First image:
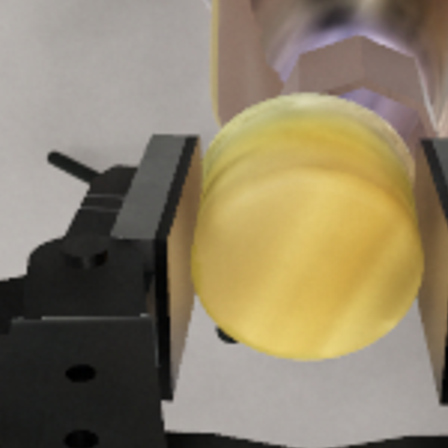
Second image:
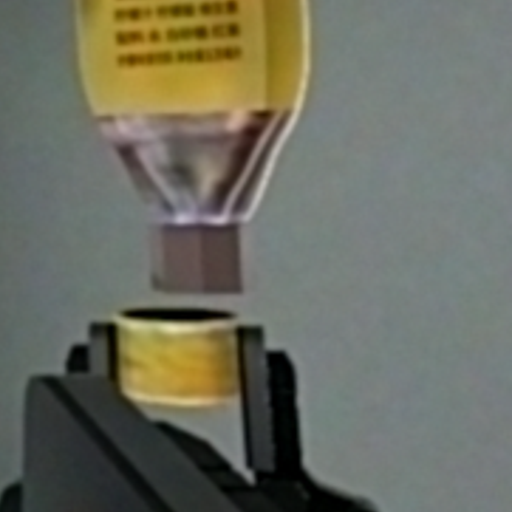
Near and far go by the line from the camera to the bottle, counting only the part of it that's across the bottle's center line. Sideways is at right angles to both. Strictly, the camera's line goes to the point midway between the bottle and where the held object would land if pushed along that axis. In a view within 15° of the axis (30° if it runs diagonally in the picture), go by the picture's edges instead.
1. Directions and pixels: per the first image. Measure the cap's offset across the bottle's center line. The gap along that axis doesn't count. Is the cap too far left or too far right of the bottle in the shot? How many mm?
Left, 7.8 mm

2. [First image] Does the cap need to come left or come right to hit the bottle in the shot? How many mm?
Right, 7.8 mm

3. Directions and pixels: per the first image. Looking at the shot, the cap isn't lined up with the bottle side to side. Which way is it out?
Left

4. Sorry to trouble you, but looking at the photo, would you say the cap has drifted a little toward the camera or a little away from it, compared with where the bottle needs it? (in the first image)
away

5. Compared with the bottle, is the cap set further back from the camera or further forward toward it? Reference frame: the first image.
Further back

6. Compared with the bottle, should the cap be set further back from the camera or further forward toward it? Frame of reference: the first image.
Further forward
